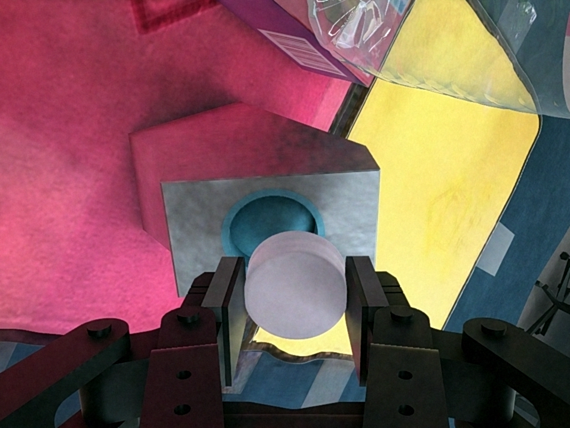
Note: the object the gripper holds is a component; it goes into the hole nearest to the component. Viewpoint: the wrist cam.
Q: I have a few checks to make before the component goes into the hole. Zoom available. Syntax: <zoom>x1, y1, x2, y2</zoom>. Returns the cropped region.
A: <zoom>210, 180, 410, 380</zoom>
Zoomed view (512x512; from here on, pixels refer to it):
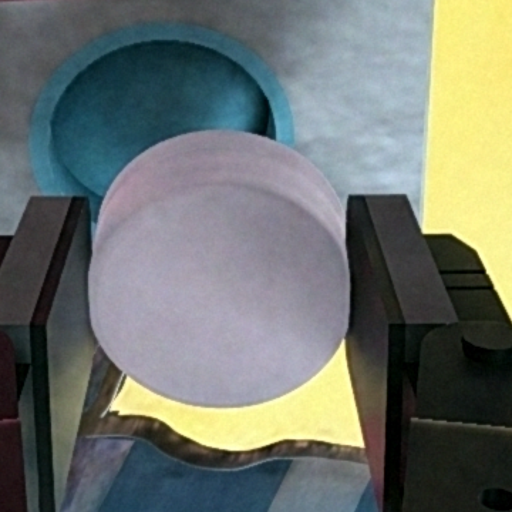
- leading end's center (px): (221, 239)
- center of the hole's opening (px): (162, 144)
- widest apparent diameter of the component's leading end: 250 px
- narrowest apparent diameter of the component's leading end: 211 px
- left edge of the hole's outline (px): (48, 158)
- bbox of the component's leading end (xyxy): [98, 129, 347, 340]
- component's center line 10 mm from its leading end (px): (219, 284)
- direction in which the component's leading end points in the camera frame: [0.05, -0.45, 0.89]
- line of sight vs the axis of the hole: 29 degrees
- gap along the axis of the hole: 27 mm
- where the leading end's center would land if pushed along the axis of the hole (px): (206, 140)
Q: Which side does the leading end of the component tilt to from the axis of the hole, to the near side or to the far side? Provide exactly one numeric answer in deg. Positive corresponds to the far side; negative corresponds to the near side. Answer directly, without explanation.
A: 1
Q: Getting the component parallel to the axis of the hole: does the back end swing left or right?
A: right
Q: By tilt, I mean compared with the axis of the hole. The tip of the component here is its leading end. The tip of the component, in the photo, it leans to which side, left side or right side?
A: right
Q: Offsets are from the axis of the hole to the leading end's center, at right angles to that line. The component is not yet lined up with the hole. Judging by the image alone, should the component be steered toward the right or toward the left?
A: Toward the left
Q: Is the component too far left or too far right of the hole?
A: right
